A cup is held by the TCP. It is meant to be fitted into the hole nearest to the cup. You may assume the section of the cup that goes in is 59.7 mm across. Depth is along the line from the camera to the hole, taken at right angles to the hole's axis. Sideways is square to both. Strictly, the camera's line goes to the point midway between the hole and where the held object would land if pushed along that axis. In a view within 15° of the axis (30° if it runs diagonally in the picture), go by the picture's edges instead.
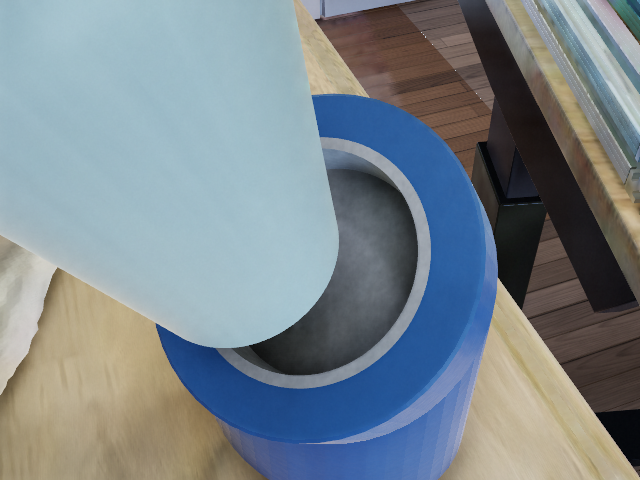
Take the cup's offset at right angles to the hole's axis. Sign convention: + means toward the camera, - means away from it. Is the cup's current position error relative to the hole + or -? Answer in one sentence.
The error is -.
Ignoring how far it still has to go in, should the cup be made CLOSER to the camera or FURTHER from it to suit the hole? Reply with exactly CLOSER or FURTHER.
CLOSER
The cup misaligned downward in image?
Yes
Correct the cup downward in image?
No
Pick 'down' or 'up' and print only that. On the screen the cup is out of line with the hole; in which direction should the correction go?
up
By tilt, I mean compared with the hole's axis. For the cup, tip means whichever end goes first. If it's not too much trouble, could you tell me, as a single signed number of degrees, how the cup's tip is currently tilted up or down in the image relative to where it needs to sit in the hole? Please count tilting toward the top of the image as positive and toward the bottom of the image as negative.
-15°
